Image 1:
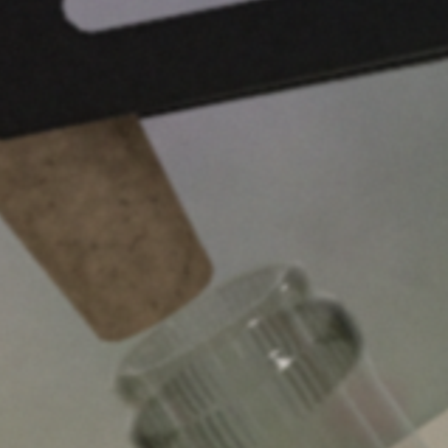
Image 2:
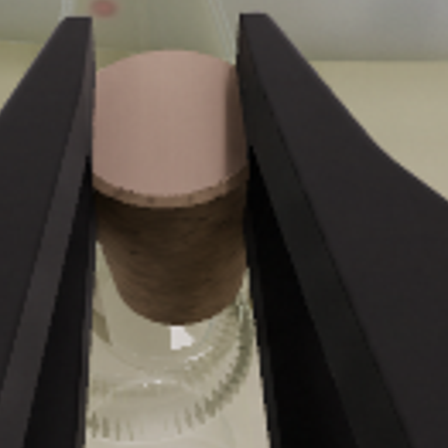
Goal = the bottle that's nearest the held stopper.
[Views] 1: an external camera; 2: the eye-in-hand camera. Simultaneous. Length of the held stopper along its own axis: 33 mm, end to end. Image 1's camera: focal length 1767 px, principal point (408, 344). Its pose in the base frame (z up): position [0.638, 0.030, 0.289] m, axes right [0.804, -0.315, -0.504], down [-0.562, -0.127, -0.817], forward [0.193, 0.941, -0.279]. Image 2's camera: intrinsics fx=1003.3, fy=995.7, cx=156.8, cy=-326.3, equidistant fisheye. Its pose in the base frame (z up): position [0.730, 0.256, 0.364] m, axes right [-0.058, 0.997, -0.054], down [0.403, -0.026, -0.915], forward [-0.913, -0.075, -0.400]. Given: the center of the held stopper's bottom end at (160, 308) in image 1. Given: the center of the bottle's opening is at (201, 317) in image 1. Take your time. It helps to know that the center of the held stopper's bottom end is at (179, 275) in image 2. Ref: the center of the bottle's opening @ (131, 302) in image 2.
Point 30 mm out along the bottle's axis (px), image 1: (64, 109)
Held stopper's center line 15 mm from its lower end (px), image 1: (94, 207)
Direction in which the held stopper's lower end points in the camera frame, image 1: [0.50, 0.82, 0.28]
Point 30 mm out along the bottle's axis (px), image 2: (111, 169)
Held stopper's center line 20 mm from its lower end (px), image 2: (172, 190)
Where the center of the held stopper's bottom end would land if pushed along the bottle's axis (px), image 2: (180, 284)
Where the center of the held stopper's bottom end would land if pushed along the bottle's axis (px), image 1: (171, 325)
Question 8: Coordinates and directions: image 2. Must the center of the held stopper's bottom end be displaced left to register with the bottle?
Yes
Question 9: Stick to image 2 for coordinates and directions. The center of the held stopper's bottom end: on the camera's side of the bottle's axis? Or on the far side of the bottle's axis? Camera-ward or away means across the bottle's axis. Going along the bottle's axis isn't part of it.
Far side
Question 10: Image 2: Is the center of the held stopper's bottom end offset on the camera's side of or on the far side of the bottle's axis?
Far side
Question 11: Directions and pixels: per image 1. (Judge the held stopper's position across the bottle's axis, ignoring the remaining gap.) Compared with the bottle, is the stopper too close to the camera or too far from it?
Too far
